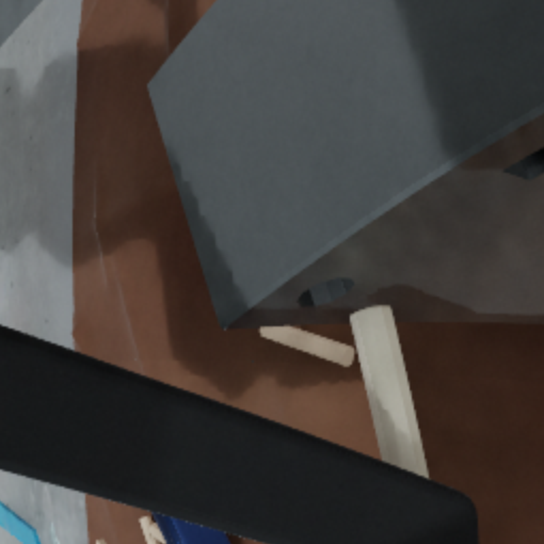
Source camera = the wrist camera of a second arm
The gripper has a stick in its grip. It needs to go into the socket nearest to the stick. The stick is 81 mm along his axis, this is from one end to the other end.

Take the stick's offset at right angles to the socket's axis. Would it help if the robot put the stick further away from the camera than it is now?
No

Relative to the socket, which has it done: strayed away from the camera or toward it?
away

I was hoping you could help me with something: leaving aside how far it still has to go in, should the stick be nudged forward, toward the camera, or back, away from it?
forward

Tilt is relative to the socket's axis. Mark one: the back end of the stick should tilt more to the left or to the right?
right

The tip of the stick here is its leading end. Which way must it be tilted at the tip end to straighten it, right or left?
left

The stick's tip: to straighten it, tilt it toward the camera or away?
Away, by 6.2°.

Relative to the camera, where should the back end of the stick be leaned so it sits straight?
Toward the camera

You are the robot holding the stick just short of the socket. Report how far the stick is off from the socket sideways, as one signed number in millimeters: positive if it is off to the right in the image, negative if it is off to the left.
+3 mm

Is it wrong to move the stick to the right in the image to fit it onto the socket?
Yes

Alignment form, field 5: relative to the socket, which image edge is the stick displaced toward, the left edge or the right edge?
Right edge
